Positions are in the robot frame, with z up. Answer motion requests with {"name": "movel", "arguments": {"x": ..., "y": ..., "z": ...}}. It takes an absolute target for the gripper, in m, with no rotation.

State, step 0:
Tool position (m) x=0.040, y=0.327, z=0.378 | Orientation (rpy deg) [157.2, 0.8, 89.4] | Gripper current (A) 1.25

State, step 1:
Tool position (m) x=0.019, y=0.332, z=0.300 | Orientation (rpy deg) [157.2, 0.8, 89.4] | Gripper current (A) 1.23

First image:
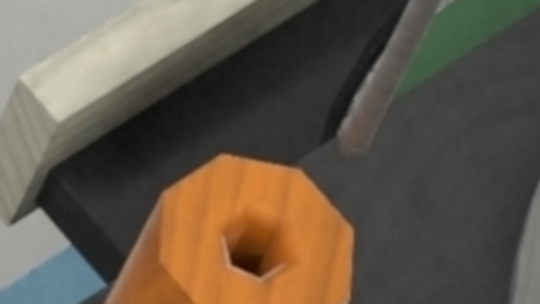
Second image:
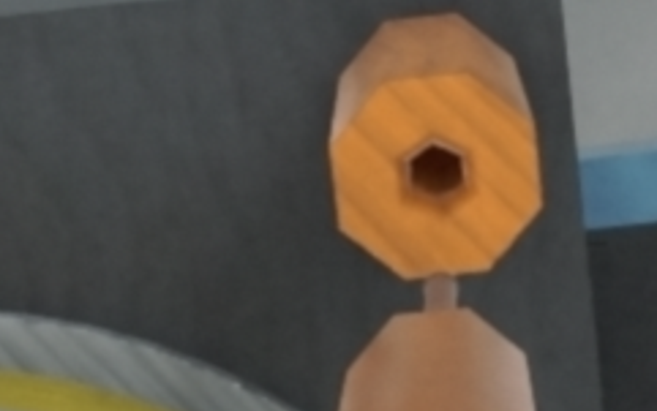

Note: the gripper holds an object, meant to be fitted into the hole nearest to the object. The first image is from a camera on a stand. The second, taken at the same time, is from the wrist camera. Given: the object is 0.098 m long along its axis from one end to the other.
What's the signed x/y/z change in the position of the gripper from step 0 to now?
x=-0.021, y=0.005, z=-0.078
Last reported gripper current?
1.23 A
